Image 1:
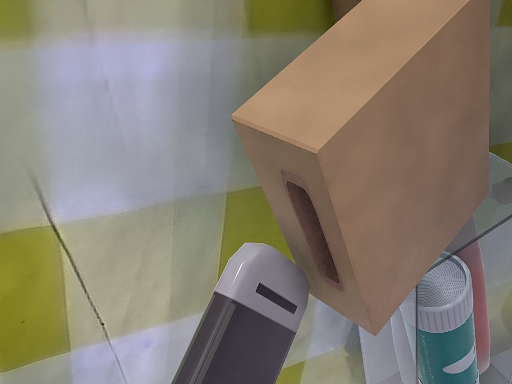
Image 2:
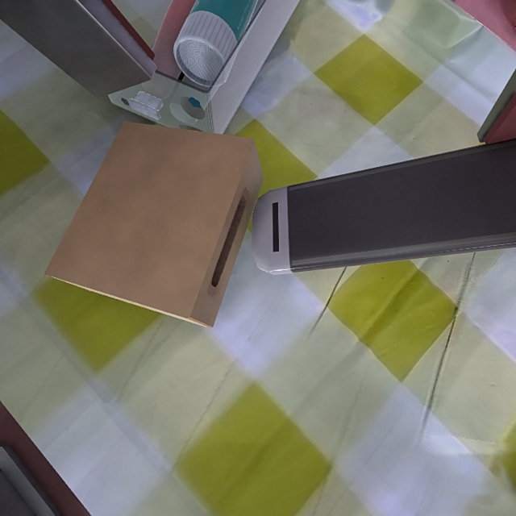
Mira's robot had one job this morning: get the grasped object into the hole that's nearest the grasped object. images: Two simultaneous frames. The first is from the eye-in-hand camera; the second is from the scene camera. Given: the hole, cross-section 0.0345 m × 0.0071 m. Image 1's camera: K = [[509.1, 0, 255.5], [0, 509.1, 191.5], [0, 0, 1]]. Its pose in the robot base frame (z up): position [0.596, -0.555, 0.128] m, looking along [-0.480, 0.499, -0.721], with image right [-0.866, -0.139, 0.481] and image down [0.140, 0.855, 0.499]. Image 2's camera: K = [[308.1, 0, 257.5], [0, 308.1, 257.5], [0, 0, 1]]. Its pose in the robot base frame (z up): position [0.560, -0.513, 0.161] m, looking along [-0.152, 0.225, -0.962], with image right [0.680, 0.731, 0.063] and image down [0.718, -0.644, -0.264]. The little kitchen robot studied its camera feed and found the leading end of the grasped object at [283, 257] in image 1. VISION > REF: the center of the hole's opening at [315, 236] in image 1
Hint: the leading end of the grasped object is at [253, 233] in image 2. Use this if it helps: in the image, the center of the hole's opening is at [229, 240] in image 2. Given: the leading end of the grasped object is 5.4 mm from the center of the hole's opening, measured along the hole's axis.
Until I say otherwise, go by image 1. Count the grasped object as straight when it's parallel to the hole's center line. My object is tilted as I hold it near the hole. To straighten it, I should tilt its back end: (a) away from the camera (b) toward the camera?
b

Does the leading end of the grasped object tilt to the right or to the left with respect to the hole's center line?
left

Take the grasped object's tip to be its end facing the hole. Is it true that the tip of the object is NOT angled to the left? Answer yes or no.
no

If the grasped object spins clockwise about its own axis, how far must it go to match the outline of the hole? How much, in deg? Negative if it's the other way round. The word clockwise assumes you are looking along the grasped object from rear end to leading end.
0

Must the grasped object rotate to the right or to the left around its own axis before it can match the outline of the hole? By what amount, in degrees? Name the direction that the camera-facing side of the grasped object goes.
0°

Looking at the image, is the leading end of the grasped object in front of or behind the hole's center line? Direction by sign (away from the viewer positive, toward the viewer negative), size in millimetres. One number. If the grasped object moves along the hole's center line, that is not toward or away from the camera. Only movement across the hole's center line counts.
+10.3

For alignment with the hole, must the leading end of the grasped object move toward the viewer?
yes

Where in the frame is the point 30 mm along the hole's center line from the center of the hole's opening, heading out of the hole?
[220, 339]

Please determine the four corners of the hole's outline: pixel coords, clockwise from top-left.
[282, 178], [308, 190], [342, 286], [320, 273]

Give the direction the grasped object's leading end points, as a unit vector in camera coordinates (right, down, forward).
[0.41, -0.88, 0.24]

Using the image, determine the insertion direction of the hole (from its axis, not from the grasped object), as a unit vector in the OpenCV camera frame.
[0.67, -0.66, 0.34]

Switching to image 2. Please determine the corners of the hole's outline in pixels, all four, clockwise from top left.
[242, 192], [246, 202], [216, 288], [209, 283]

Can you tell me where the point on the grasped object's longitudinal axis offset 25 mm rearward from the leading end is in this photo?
[320, 222]

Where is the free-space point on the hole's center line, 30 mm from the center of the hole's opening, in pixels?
[313, 259]

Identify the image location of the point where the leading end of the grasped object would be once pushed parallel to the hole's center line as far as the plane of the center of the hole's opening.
[240, 230]

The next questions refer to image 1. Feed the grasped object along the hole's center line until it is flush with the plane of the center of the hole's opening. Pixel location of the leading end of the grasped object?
[298, 242]
